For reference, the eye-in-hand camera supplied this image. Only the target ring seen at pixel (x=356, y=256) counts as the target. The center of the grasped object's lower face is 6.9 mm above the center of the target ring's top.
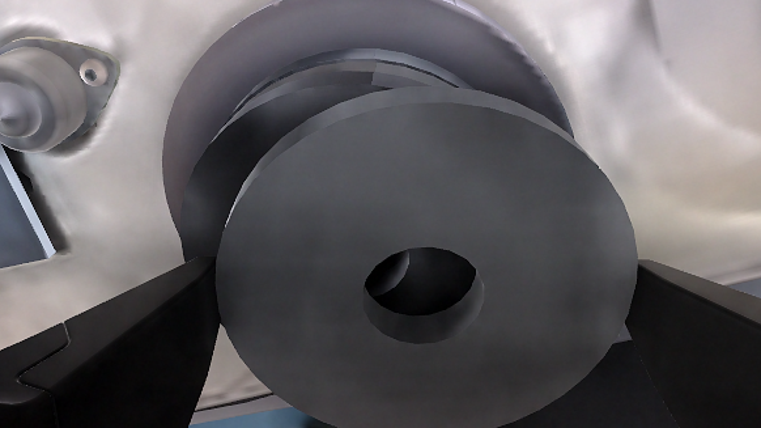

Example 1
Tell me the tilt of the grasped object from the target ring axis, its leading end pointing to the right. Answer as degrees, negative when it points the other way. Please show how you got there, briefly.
Leading end at (418,271)
10 mm back along its center line: (424,306)
If it were straight, that would be at (419,306)
The difference has a component of 5.1 px to the right
At about 5.79 px/mm, that's 5.1 / 5.79 = 0.9 mm
Its rear end leans asin(0.9 / 10) = 5° that way, so its leading end points to the left
Final answer: -5
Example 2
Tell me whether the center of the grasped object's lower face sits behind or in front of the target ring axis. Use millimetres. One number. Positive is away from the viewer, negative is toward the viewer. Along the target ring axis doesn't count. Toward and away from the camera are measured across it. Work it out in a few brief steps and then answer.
Leading end at (418,271), target ring at (356,256)
Gap along the axis ≈ 6.9 mm
Pushed straight on, it lands at (418,250)
Its miss has a component of 11.4 px toward the viewer
Scale that way ≈ 4.07 px/mm
Offset = 11.4 / 4.07 = 2.8 mm
Final answer: -2.8
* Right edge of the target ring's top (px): (542,272)
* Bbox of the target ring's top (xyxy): [180, 83, 543, 388]
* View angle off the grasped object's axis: 38 degrees
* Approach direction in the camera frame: [0.11, -0.43, 0.90]
